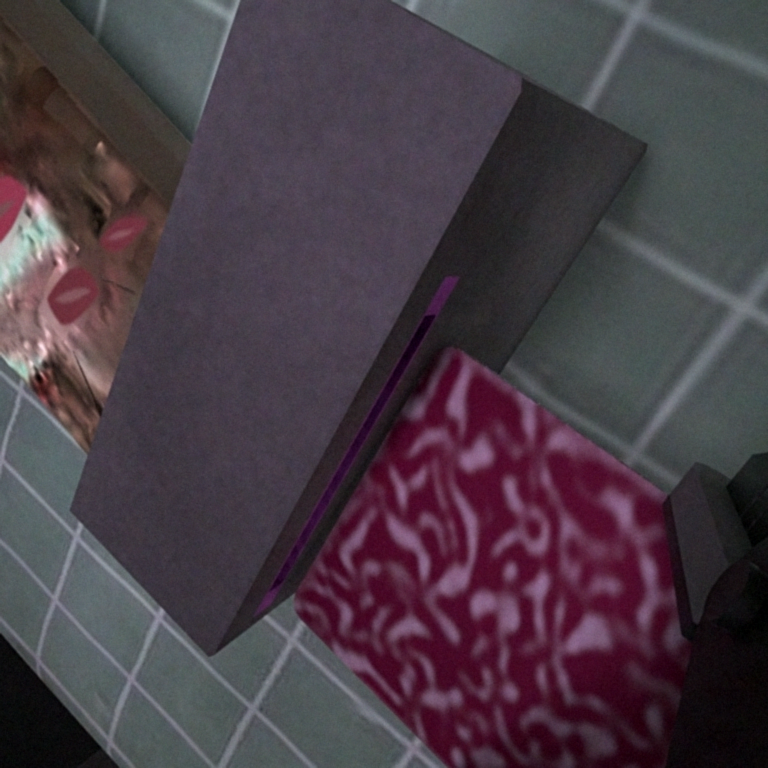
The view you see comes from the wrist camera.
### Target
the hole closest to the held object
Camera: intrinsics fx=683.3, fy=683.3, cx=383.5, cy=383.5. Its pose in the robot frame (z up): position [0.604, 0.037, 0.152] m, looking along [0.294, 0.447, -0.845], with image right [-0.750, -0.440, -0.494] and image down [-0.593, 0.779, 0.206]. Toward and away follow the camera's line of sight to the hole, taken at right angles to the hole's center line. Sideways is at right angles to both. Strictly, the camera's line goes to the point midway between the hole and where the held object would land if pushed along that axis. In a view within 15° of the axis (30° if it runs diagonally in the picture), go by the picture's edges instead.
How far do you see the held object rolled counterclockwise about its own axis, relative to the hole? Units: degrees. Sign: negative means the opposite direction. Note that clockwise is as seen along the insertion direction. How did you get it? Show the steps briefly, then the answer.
Across its leading end, its midline runs from [292, 601] to [444, 341]
Matched to the hole, that would run from [305, 594] to [433, 342]
So it's rolled about 8° clockwise
=> -8
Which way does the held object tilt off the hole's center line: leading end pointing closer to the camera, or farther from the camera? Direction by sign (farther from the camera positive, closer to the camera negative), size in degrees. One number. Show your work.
If it were straight, the held object would be seen about 77° from end-on
It's seen about 71° from end-on
Its rear end leans 77 - 71 = 6° closer to the camera, so its leading end points farther from the camera
=> 6
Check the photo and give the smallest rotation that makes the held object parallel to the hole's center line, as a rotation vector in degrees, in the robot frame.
[0, -5, -3]
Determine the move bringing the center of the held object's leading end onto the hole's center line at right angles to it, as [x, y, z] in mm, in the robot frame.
[0.0, -4.8, 7.3]
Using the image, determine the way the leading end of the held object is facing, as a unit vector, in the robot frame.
[1.00, 0.06, -0.08]
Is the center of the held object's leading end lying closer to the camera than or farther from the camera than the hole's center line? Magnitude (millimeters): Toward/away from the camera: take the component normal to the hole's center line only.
Farther, 8.7 mm
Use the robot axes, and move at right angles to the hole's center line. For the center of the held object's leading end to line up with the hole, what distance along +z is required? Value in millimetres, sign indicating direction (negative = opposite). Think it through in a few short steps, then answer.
Move down in the image ≈ 0.4 mm, along [0.00, 0.81, 0.58]
Move farther from the camera ≈ -8.7 mm, along [0.00, 0.58, -0.81]
z: 0.4 × 0.58 + -8.7 × -0.81 = 7.3 mm
=> 7.3
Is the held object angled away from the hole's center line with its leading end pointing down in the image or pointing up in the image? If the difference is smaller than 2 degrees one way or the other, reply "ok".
ok
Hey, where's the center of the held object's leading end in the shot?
[362, 481]
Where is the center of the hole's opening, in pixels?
[343, 468]
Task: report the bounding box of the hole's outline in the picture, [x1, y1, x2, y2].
[267, 312, 438, 594]
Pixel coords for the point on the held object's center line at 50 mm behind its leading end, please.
[618, 701]
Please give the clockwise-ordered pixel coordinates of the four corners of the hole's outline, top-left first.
[424, 316], [438, 312], [282, 583], [267, 594]
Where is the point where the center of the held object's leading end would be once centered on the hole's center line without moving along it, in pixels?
[351, 475]
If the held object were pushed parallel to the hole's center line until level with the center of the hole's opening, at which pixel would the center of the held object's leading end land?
[355, 475]
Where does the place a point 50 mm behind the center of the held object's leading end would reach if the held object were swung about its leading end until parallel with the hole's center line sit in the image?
[614, 697]
